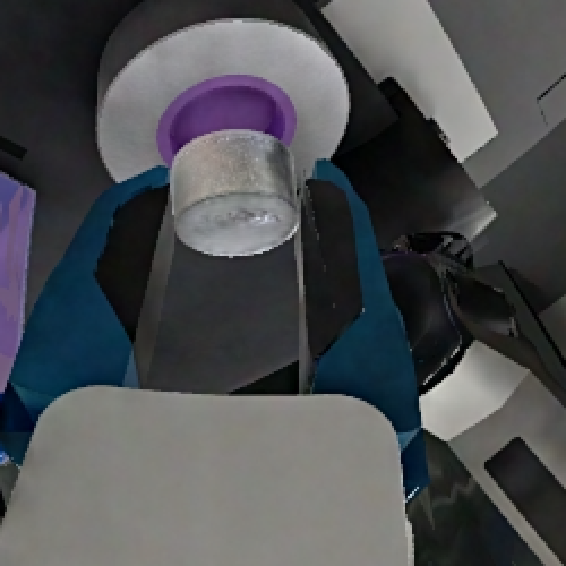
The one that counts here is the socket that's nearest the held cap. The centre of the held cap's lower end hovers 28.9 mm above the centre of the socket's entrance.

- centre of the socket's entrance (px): (227, 133)
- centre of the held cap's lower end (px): (233, 168)
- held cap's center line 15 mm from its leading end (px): (235, 205)
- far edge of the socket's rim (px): (239, 173)
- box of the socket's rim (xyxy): [168, 85, 284, 176]
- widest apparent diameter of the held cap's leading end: 121 px
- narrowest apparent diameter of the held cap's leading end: 73 px
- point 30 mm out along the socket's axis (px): (243, 188)
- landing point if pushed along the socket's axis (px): (218, 116)
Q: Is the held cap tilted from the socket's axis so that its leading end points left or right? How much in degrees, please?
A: 9° right
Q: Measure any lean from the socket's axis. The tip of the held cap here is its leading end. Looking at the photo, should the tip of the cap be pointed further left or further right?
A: It should be pointed further left.
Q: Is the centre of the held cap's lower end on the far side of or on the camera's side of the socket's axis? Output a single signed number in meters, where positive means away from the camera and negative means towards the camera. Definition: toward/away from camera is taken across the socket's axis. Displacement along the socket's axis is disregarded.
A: -0.0097
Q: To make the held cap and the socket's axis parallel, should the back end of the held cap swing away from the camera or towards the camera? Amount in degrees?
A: 7° towards
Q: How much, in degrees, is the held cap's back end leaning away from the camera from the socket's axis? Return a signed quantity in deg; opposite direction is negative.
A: +7
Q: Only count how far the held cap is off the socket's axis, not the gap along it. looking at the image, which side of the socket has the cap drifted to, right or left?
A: left
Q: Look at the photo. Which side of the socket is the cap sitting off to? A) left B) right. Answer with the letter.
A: A
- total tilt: 11°
